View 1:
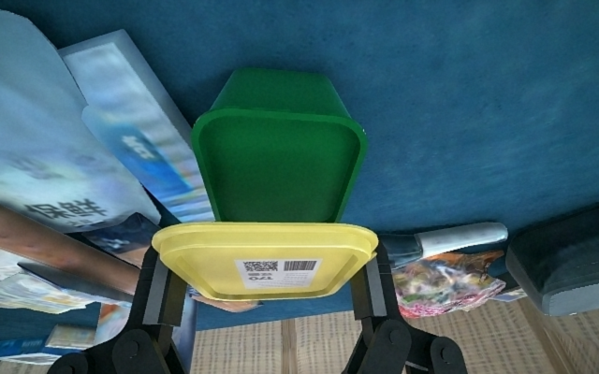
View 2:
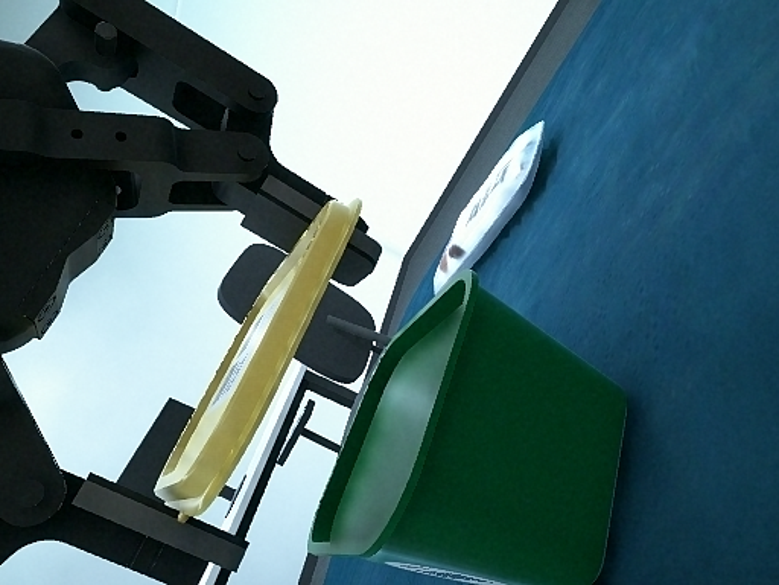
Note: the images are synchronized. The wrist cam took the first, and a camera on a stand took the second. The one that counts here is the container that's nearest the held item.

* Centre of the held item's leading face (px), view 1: (272, 267)
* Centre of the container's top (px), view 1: (280, 190)
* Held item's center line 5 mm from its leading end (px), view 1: (271, 279)
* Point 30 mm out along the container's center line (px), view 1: (280, 244)
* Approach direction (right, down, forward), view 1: [-0.04, -0.77, 0.63]
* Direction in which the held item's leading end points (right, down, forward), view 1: [-0.04, -0.85, 0.52]
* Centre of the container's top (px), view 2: (381, 418)
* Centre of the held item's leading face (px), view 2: (258, 365)
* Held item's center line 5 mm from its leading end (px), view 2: (240, 356)
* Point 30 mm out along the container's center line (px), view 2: (281, 372)
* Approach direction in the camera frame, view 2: [0.89, 0.43, 0.11]
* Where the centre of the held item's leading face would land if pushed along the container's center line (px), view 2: (386, 423)
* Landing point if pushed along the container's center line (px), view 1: (273, 201)
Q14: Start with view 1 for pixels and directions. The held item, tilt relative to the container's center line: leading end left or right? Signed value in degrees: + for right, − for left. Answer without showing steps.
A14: -1
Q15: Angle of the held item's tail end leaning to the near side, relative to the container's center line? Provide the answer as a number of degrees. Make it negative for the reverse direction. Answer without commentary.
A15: -8
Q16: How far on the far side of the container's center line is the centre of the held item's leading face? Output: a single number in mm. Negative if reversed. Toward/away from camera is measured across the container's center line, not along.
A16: 9.7
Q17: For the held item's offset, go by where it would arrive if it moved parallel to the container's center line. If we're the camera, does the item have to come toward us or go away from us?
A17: toward us
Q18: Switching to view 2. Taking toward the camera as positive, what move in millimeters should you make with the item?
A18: -10.2 mm
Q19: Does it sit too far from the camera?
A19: No.
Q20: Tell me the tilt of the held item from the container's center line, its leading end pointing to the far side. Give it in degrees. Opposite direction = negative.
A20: 7
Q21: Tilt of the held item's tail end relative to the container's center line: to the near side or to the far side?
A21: Near side
